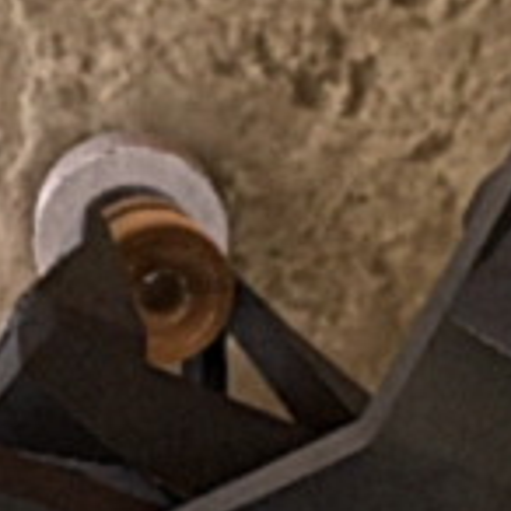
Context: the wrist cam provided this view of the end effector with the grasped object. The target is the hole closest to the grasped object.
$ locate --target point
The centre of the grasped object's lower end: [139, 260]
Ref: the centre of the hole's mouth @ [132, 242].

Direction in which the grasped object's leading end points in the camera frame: [-0.14, -0.23, 0.96]
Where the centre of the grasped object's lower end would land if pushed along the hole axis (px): [131, 225]

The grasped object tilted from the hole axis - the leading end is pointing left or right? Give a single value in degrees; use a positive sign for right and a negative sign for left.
-7

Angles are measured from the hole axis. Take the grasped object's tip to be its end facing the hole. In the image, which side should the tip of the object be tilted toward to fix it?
Right

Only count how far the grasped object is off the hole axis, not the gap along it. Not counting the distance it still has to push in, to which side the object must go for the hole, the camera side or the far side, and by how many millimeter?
To the far side, 5 mm.

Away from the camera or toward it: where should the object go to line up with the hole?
Away from it

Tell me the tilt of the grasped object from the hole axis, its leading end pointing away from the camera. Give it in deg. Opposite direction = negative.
+3
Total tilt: 7°
